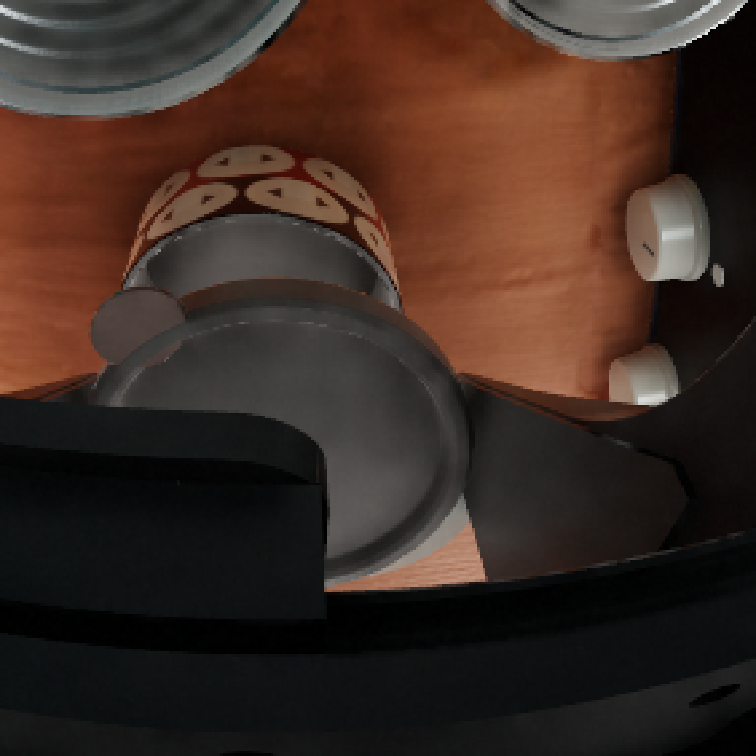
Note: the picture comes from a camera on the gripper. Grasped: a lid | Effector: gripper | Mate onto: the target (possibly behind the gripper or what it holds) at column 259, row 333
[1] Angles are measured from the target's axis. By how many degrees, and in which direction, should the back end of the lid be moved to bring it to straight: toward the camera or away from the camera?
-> 9°, away from the camera
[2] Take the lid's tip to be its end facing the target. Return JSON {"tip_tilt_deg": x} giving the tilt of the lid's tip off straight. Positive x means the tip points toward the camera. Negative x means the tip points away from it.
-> {"tip_tilt_deg": -9}
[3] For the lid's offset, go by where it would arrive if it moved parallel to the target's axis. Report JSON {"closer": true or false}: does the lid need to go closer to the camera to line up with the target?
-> {"closer": false}
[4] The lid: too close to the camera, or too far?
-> Too close
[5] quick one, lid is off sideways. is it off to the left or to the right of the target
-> to the right
